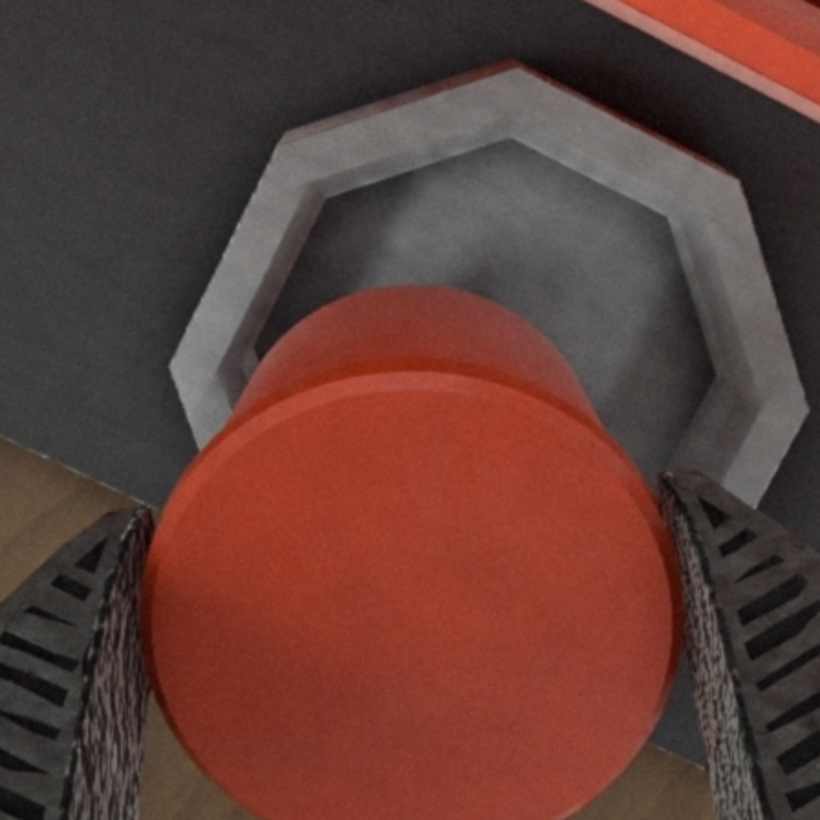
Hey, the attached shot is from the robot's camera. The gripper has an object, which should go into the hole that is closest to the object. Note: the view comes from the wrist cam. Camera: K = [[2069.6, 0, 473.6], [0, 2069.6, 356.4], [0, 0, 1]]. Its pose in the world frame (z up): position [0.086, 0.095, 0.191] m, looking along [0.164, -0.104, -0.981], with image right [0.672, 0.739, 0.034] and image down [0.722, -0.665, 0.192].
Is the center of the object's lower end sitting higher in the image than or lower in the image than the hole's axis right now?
lower

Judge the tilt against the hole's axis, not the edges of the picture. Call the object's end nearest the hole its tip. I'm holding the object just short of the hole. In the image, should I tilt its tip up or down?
Down

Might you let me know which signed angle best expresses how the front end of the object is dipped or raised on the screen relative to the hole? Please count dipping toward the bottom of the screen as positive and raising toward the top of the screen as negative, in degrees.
-8.6°

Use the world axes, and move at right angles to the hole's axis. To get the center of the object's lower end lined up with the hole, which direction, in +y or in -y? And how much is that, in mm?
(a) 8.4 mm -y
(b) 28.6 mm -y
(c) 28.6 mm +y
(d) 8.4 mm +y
d

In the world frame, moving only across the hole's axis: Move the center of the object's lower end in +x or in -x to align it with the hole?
+x

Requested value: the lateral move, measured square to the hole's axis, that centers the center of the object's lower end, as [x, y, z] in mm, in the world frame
[1.1, 8.4, 0.0]

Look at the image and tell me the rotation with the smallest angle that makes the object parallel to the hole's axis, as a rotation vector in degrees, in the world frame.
[-6, -6, 0]

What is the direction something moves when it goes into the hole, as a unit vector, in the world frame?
[0.00, 0.00, -1.00]

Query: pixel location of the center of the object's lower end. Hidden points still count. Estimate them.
(414, 456)

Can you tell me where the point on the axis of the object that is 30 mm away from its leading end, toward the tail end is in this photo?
(412, 608)

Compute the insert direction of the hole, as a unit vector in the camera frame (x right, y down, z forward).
[-0.03, -0.19, 0.98]

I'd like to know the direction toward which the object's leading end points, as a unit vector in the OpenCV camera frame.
[-0.02, -0.34, 0.94]

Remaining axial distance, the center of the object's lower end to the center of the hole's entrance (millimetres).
Hard to tell when looking along the axis: probably 0 to 15 mm. A side view would help.

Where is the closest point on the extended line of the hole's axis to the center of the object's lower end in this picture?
(492, 401)

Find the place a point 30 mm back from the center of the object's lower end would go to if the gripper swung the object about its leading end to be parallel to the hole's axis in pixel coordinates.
(416, 552)

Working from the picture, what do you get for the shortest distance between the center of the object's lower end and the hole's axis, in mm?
8.4 mm
